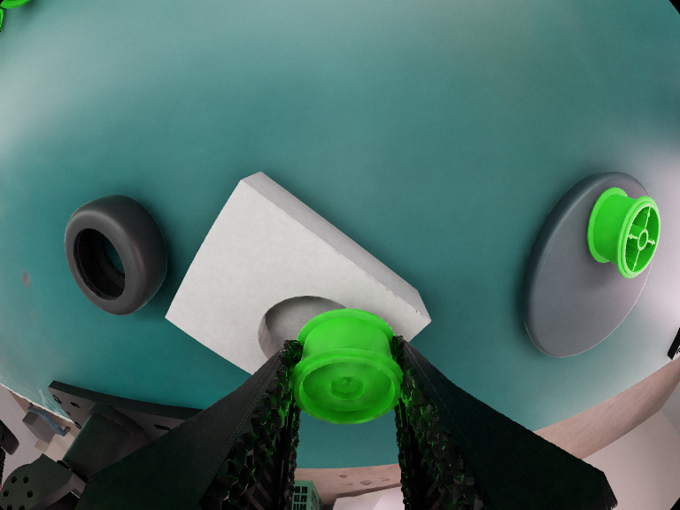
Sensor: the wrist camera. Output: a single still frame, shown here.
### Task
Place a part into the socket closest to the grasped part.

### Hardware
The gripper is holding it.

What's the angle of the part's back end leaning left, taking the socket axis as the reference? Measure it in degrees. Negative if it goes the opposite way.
0
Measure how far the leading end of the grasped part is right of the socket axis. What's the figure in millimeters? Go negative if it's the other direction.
12
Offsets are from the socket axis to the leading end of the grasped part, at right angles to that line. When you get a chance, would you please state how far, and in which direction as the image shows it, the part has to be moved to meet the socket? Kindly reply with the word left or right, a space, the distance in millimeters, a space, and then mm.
left 12 mm
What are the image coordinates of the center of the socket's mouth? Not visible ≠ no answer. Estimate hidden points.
[311, 342]
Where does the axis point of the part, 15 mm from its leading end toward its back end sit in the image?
[346, 378]
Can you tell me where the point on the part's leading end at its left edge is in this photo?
[296, 344]
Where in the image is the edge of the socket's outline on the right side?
[365, 345]
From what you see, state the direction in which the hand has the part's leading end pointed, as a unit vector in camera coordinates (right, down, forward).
[0.01, -0.38, 0.92]
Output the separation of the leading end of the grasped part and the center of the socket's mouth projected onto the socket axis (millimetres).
2 mm
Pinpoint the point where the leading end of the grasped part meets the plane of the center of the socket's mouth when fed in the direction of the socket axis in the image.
[346, 342]
